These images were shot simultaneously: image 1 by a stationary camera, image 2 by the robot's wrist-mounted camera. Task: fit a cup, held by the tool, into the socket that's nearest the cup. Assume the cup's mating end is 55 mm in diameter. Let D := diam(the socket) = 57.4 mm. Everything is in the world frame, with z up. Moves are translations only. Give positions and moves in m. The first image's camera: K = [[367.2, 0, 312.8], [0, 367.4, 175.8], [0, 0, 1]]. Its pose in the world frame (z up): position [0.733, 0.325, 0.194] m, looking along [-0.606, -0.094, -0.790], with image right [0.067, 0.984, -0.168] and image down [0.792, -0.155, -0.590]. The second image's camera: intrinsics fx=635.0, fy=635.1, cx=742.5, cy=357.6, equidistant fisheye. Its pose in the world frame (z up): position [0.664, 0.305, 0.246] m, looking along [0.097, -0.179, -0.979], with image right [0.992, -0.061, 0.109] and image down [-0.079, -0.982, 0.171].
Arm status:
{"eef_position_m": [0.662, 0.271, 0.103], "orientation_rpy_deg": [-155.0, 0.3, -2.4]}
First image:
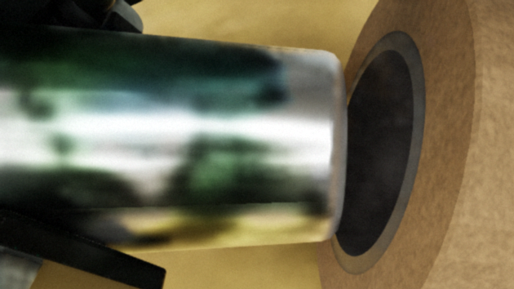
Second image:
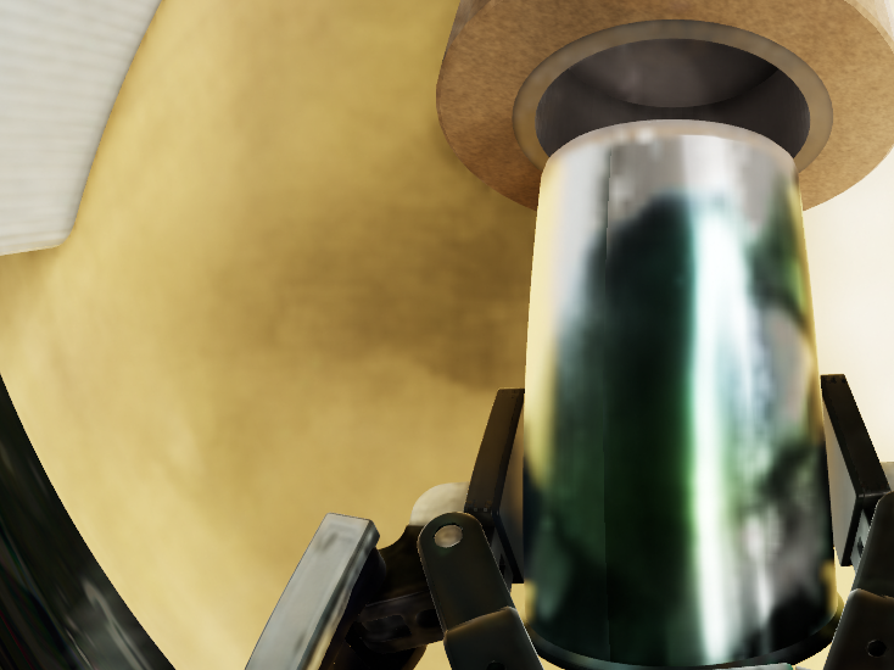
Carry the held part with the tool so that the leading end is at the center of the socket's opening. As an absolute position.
[0.663, 0.277, 0.100]
